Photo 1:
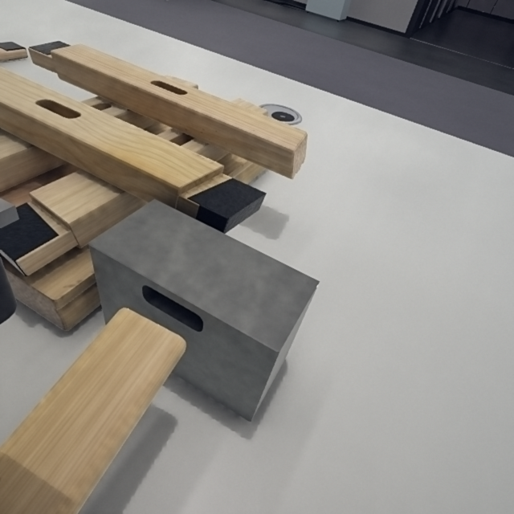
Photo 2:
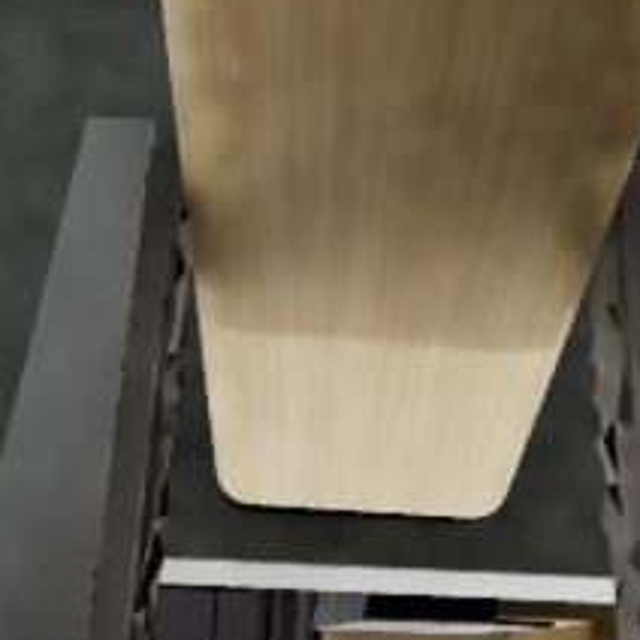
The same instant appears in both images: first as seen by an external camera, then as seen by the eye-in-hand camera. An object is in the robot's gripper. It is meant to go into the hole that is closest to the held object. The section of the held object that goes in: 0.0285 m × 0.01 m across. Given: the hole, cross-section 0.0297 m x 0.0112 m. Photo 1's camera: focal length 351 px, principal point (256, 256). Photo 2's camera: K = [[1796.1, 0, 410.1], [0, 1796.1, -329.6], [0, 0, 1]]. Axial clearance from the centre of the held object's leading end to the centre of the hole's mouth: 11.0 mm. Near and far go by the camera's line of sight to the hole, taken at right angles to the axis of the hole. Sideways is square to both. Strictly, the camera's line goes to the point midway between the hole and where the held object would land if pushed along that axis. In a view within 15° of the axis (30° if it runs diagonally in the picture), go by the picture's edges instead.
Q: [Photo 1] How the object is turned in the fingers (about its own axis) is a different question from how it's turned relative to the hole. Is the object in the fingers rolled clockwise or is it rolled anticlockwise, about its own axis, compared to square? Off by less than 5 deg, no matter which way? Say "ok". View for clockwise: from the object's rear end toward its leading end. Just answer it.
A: ok
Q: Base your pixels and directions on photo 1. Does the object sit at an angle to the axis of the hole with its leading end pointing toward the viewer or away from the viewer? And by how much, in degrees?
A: Toward, 6 deg
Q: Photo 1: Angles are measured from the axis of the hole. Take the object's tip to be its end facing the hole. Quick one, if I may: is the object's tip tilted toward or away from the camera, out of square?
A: Toward
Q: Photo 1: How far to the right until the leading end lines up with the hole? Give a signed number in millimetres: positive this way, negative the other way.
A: -0.1
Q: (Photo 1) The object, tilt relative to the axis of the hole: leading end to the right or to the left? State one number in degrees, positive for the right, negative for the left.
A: -7
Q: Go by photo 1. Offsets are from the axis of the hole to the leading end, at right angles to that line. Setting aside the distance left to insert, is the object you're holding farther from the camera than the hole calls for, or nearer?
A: Nearer
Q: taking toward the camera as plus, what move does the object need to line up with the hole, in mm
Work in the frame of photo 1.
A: -1.7 mm
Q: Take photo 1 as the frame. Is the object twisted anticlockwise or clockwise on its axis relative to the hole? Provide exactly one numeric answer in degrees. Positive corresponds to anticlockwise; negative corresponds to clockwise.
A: -1
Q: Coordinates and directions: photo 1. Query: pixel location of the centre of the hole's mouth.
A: (172, 308)
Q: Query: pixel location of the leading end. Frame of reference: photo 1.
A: (154, 326)
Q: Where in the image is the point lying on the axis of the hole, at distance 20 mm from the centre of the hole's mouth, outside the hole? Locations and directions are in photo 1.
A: (136, 345)
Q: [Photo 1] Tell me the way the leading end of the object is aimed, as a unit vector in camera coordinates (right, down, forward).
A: [0.43, -0.67, 0.60]
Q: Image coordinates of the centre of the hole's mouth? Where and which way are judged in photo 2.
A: (361, 458)
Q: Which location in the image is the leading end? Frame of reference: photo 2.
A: (363, 461)
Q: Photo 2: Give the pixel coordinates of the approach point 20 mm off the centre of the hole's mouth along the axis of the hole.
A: (381, 433)
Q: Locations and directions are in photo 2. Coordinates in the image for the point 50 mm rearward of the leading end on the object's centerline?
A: (385, 286)
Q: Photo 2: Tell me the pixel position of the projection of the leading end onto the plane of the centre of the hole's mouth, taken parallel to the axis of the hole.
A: (353, 473)
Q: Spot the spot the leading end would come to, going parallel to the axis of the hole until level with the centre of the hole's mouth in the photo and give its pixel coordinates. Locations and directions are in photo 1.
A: (173, 307)
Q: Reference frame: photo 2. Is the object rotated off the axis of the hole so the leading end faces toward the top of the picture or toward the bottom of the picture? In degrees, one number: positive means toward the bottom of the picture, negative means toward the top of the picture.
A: 8
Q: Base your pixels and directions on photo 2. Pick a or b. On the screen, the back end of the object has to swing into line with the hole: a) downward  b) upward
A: a
